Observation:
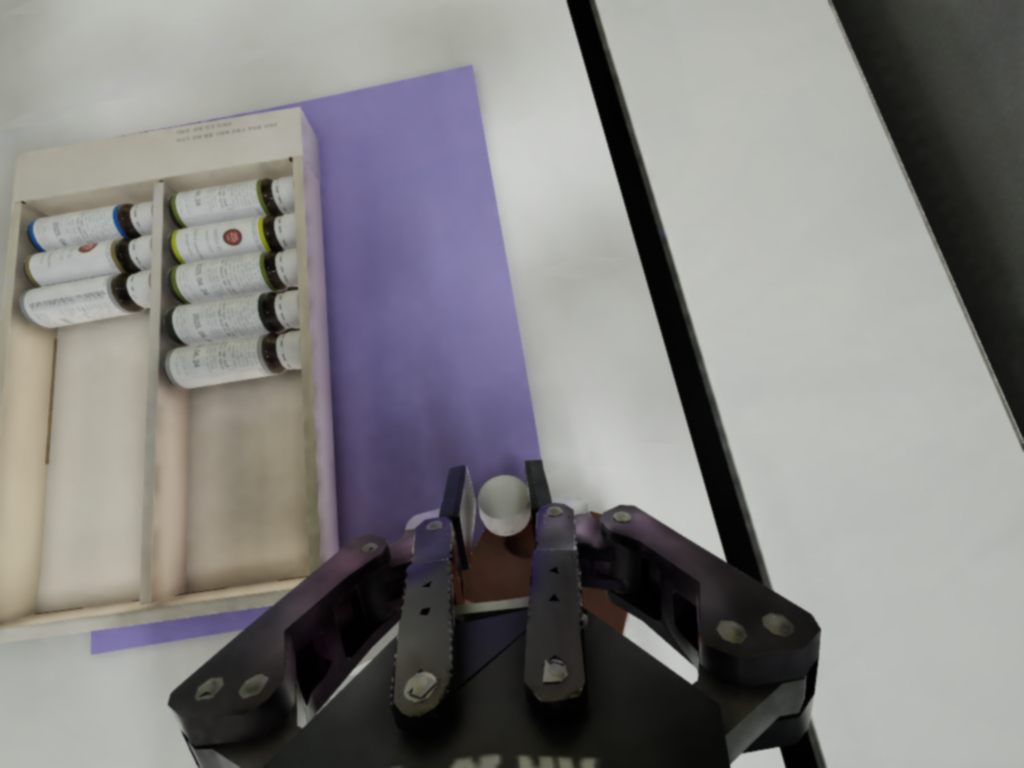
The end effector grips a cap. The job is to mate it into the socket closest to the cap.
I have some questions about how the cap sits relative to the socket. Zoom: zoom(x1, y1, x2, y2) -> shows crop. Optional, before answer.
zoom(460, 440, 640, 620)
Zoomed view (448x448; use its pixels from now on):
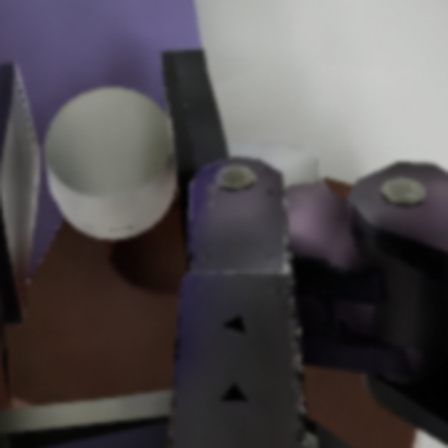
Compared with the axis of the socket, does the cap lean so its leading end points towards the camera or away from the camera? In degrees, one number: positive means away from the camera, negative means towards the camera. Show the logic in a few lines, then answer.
If it were straight, the cap would be seen about 39° from end-on
It's seen about 31° from end-on
Its tail end leans 39 - 31 = 8° towards the camera, so its leading end points away from the camera
So: 8
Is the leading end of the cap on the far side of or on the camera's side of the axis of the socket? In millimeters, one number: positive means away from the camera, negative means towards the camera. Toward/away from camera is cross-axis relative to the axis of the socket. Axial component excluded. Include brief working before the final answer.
Leading end at (115, 184), socket at (170, 234)
Gap along the axis ≈ 9.8 mm
Pushed straight in, it lands at (121, 219)
Its miss has a component of 21.1 px away from the camera
Scale that way ≈ 4.82 px/mm
Offset = 21.1 / 4.82 = 4.4 mm
So: 4.4
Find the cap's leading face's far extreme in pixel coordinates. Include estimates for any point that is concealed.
(109, 132)
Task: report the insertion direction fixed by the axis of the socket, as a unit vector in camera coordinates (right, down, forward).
[0.09, 0.81, 0.58]
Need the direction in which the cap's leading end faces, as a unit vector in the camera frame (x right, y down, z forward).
[0.08, 0.73, 0.68]
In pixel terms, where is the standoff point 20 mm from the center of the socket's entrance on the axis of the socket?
(161, 158)
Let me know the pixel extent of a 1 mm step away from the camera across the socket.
4.9
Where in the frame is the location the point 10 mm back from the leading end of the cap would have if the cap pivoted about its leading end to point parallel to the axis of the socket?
(109, 145)
